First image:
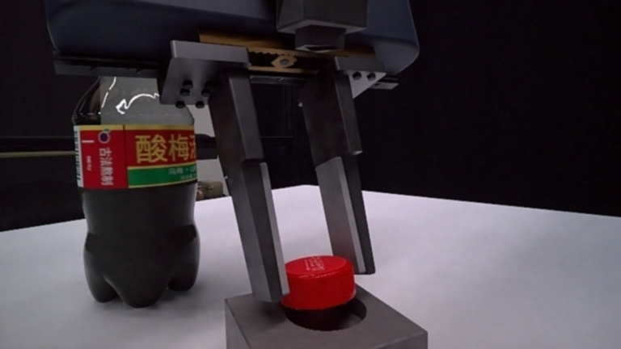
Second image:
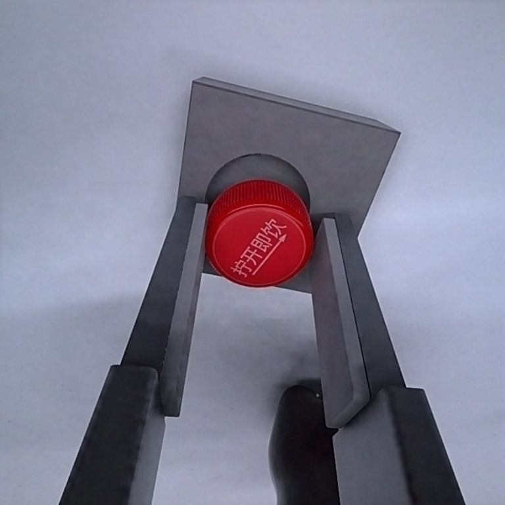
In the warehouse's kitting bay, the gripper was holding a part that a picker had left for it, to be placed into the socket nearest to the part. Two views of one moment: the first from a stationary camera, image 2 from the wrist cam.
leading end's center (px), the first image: (317, 295)
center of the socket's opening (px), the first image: (325, 308)
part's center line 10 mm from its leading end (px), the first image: (315, 270)
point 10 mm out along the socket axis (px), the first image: (325, 283)
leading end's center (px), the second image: (258, 225)
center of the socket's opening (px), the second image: (257, 206)
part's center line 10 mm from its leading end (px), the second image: (258, 244)
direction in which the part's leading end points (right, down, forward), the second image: [-0.01, -0.58, 0.81]
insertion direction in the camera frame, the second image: [0.00, -0.48, 0.88]
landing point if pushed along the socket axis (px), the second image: (257, 220)
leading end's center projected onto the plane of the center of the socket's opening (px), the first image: (317, 304)
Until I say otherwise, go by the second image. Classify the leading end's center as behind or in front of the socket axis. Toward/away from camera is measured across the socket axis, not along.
behind
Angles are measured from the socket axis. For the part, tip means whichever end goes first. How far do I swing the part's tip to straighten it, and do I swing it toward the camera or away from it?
7°, away from the camera
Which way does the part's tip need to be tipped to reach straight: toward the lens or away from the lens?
Away from the lens, by 7°.
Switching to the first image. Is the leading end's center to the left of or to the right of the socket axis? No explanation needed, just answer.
left
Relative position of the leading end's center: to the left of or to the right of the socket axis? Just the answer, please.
left
